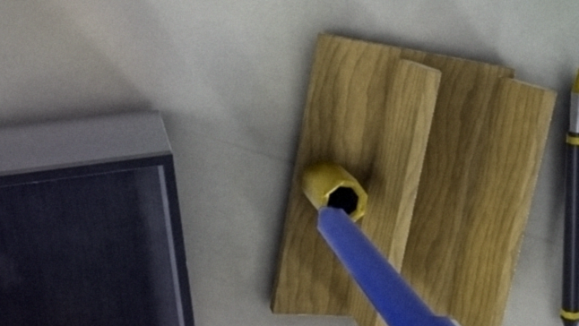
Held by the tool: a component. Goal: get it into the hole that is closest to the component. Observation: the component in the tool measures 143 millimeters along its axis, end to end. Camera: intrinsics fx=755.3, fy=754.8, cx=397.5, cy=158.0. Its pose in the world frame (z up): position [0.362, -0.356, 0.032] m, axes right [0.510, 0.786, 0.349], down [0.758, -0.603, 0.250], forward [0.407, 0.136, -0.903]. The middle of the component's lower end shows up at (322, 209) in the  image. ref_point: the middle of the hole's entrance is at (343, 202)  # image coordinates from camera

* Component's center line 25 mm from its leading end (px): (341, 233)
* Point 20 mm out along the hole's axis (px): (361, 221)
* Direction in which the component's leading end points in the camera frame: [-0.33, -0.24, 0.91]
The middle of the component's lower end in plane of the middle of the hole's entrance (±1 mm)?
No
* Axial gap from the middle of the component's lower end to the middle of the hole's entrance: 9 mm
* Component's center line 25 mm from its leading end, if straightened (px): (343, 234)
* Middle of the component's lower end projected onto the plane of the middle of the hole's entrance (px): (315, 200)
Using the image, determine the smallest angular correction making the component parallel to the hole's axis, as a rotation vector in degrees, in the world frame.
[-1, 1, 0]
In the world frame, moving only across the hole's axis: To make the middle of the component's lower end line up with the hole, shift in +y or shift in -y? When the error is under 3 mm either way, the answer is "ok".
+y
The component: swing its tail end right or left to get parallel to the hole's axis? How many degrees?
1° right
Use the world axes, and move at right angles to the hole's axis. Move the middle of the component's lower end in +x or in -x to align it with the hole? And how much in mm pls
7 mm +x
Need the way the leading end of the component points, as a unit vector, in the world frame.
[0.02, 0.01, -1.00]
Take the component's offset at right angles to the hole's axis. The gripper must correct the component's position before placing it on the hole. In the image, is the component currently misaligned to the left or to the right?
To the left
